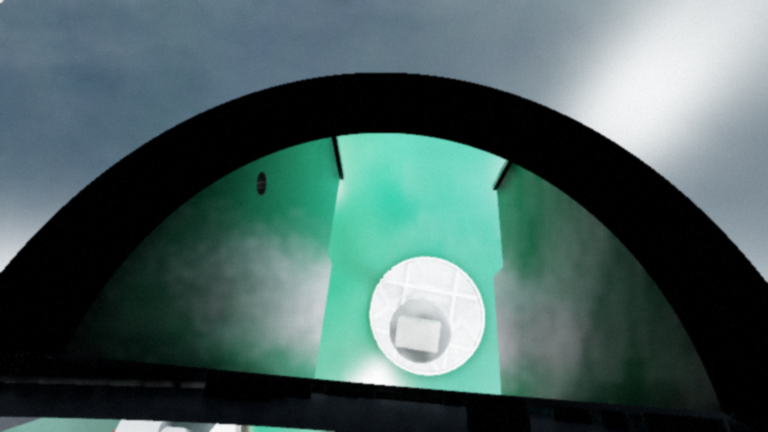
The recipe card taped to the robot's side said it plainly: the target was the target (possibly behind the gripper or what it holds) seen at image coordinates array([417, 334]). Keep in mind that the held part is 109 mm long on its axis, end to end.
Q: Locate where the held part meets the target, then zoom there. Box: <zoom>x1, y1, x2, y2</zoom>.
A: <zoom>240, 132, 540, 432</zoom>
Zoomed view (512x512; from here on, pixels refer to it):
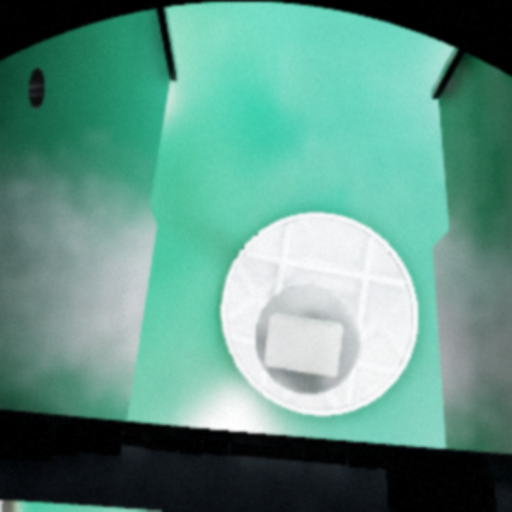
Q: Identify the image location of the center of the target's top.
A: (303, 345)
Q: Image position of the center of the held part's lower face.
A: (289, 338)
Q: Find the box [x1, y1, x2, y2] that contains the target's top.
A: [261, 312, 344, 380]
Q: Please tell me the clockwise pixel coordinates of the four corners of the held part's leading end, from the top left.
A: (147, 225), (442, 247), (459, 475), (111, 444)
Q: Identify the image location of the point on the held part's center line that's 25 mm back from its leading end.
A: (300, 313)
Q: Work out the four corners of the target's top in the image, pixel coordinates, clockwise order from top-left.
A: (269, 312), (344, 326), (337, 380), (261, 365)
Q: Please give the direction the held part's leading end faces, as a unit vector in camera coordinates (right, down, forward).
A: [0.00, 0.46, 0.89]
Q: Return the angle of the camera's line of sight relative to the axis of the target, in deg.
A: 7
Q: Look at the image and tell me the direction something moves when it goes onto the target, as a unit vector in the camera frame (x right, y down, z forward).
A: [0.11, 0.21, 0.97]
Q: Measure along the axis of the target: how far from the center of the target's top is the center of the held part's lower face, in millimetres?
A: Unclear when looking along the axis: roughly 21 to 37 mm. A look from the side would help.
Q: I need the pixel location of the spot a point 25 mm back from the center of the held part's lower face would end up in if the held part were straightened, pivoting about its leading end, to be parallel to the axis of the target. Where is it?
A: (283, 356)
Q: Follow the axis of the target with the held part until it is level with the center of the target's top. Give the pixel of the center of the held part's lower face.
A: (294, 324)
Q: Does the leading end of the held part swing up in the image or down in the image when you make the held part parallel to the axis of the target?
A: Up
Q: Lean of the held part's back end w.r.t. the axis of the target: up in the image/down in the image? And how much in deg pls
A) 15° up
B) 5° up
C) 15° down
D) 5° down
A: A
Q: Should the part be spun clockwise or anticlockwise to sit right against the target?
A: clockwise
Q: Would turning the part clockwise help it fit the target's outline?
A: Yes.
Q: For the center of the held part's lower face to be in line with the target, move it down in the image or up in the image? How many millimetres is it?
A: 5 mm down
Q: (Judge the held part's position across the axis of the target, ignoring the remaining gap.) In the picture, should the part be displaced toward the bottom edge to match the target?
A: Yes
